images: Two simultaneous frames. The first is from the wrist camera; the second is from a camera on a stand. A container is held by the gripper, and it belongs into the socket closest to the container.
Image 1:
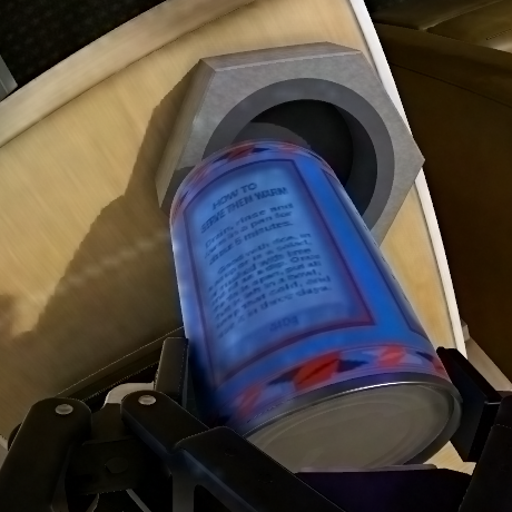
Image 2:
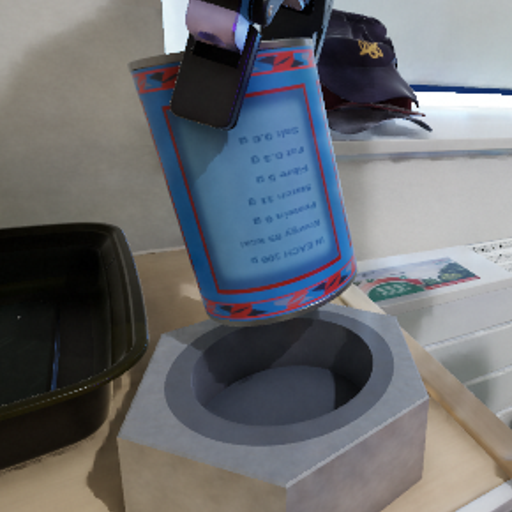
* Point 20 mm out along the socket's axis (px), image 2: [286, 323]
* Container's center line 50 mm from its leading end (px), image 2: [260, 190]
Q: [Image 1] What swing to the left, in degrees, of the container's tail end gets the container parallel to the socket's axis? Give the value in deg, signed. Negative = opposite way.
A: -0.8
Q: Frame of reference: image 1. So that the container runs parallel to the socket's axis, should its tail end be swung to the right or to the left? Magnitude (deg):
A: Right, 0.8°
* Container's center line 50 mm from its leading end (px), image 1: [286, 300]
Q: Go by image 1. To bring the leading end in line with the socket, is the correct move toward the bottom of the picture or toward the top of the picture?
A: Up
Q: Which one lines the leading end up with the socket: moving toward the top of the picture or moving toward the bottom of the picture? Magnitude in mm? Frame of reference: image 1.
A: Up, 4.6 mm
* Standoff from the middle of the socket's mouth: 24.8 mm
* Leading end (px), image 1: [257, 215]
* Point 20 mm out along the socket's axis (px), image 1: [316, 197]
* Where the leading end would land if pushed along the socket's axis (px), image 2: [284, 329]
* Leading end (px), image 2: [284, 285]
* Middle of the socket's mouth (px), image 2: [286, 362]
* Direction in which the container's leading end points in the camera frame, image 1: [-0.17, -0.69, 0.70]
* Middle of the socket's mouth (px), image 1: [302, 181]
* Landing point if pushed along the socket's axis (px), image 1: [244, 193]
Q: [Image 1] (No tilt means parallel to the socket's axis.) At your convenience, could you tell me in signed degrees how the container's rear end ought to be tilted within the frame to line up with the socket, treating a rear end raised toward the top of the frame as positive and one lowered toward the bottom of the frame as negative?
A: +12.7°
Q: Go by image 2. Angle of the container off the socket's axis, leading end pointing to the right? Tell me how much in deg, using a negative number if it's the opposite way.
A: 12.4
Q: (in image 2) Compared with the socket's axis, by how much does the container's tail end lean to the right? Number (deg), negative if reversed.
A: -12.4
